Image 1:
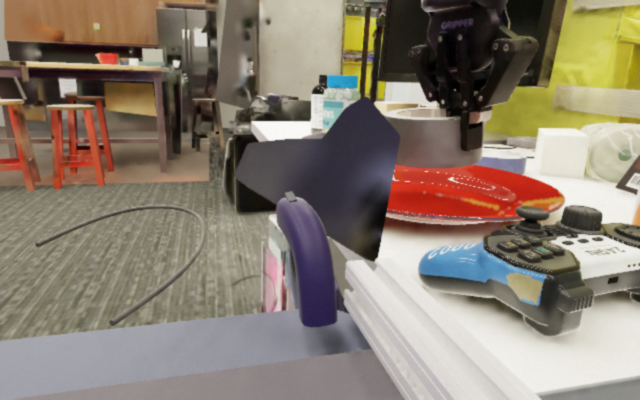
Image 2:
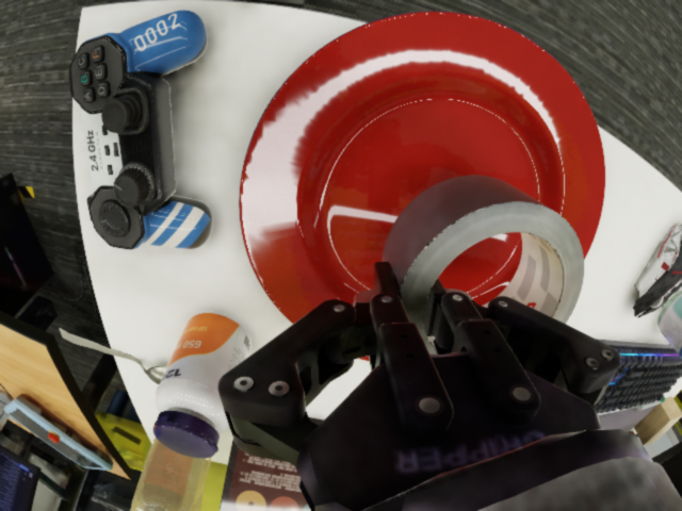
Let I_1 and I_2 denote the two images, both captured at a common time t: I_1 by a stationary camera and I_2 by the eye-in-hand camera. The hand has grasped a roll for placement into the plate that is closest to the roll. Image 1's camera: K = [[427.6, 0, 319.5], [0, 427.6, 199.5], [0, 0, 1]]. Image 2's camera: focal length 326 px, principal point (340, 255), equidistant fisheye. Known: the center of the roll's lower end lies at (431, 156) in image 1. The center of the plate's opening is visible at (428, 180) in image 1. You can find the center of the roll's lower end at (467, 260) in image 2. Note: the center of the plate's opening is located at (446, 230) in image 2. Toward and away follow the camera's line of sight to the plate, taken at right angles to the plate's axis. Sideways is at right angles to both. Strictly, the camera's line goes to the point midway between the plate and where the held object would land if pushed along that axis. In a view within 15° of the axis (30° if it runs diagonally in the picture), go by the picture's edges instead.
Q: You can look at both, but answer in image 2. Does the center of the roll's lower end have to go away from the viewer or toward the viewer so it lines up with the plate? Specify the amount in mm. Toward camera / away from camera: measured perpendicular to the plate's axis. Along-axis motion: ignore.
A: 10.5 mm toward

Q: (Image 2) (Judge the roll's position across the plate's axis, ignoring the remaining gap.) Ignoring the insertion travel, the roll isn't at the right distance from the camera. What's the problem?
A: It's too far from the camera.

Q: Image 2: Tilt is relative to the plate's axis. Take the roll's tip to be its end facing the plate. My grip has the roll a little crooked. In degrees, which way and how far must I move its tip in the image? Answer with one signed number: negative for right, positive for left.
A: -3°

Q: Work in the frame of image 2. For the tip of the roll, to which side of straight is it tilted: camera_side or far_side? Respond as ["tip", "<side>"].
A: ["tip", "far_side"]
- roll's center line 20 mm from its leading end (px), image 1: (431, 138)
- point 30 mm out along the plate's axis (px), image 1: (431, 152)
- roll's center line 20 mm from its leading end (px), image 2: (479, 276)
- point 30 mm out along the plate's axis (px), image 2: (461, 254)
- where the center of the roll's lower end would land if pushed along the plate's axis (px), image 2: (455, 240)
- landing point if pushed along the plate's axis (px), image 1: (428, 178)
